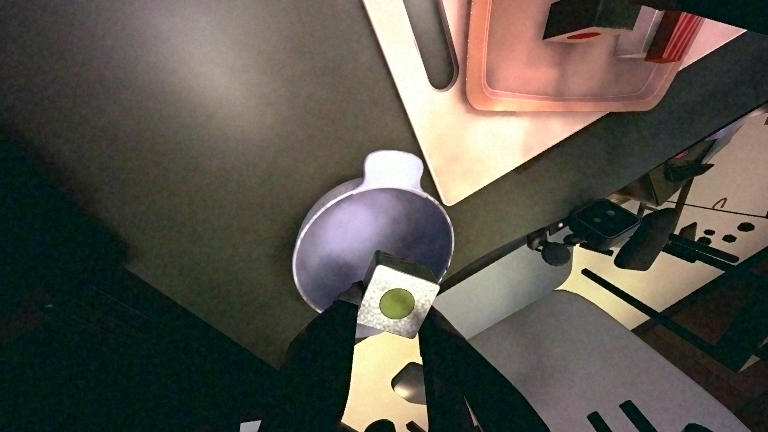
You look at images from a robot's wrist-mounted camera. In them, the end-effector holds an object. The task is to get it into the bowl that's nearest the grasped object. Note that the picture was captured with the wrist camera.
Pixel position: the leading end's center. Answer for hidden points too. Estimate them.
[392, 283]

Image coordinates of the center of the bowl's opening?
[380, 263]

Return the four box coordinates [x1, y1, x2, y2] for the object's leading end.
[354, 248, 430, 315]

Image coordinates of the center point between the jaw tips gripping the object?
[389, 292]

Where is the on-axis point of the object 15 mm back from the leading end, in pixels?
[395, 297]

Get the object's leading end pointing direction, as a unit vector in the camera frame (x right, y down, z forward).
[-0.08, -0.25, 0.97]

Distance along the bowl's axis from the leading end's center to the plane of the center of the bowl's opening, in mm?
24.0 mm

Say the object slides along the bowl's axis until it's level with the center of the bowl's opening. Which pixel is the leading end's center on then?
[382, 260]

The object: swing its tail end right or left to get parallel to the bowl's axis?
Right

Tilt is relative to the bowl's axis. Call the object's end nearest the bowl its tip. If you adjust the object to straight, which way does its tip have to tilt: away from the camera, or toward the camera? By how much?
Toward the camera, 15 degrees

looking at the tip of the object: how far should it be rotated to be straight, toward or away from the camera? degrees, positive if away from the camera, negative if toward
-15°

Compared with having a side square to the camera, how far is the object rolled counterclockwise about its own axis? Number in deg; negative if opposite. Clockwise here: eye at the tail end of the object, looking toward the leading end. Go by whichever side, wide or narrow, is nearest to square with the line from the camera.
-33

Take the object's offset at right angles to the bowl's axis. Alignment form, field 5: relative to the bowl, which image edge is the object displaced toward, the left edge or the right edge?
Right edge

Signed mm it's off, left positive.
-2.2 mm

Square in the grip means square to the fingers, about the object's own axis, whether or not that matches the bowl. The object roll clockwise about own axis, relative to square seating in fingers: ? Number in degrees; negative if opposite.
+1
